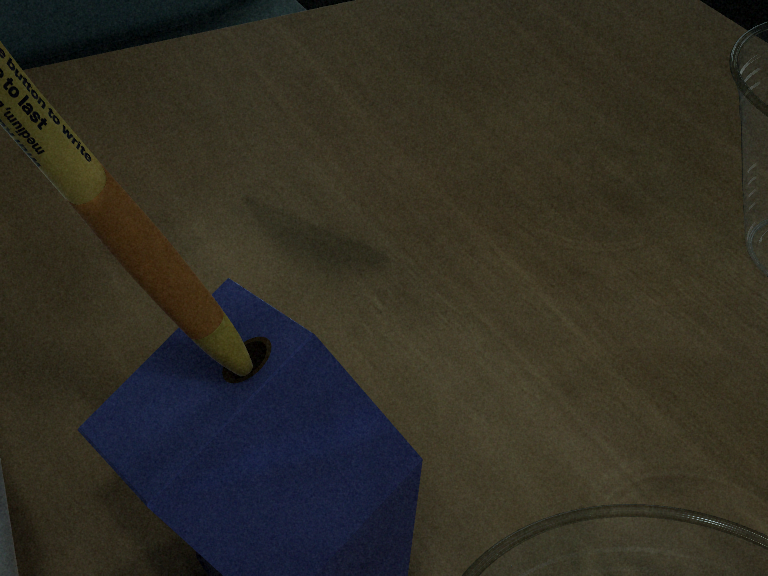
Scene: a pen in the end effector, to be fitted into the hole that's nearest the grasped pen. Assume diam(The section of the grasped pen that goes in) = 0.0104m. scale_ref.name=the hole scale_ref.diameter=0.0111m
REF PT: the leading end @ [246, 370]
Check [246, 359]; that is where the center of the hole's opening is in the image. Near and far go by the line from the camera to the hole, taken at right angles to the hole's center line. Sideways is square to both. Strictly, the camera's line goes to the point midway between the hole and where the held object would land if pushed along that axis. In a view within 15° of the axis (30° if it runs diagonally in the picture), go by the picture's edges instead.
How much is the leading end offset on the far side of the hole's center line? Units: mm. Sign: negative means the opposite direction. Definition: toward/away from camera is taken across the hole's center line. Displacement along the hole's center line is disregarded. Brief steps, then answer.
Leading end at [246, 370], hole at [246, 359]
Gap along the axis ≈ 2.1 mm
Pushed straight in, it lands at [251, 375]
Its miss has a component of 14.9 px to the near side
Scale that way ≈ 2.38 px/mm
Offset = 14.9 / 2.38 = 6.3 mm
Answer: -6.3

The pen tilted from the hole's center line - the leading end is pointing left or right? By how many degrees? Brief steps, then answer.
Leading end at [246, 370]
50 mm back along its center line: [113, 216]
If it were straight, that would be at [107, 221]
The difference has a component of 8.0 px right
At about 4.9 px/mm, that's 8.0 / 4.9 = 1.6 mm
Its rear end leans asin(1.6 / 50) = 2° that way, so its leading end points left
Answer: Left, 2°

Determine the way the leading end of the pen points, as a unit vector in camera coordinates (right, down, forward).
[0.49, 0.67, 0.57]
